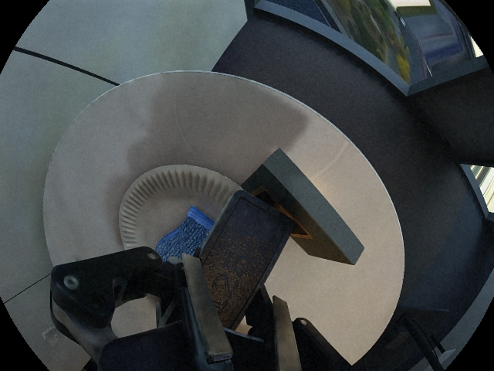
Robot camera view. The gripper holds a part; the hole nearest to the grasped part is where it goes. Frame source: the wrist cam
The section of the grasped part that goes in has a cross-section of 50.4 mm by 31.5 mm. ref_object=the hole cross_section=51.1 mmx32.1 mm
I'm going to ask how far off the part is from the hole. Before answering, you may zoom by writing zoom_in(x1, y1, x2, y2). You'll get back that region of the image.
zoom_in(130, 100, 350, 320)
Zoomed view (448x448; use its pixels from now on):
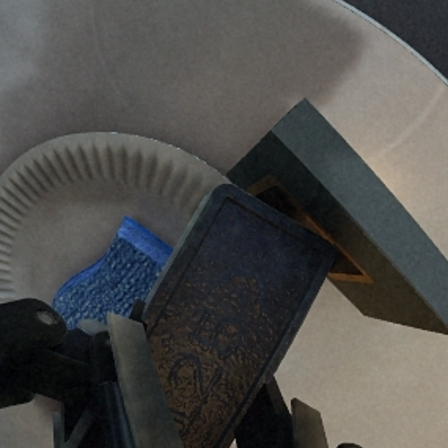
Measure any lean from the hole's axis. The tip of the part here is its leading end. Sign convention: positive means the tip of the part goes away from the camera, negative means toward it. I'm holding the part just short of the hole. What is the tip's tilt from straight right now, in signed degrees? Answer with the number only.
-6
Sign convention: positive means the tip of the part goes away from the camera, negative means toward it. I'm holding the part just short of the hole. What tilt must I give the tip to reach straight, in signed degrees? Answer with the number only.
6
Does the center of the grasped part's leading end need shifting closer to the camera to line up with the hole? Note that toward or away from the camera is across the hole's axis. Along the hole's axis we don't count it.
No
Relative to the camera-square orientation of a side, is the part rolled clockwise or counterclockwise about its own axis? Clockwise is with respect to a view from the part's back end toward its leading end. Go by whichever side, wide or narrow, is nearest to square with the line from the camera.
Clockwise
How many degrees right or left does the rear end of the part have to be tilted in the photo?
15° left.
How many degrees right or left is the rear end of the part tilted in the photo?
15° right.
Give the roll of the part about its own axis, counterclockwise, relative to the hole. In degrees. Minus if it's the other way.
0
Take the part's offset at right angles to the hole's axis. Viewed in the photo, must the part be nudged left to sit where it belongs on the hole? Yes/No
No
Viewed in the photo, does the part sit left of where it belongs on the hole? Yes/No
Yes
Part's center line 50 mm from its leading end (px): (208, 332)
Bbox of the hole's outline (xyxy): [253, 183, 364, 275]
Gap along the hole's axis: 8 mm
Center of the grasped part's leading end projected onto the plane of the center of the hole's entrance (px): (285, 201)
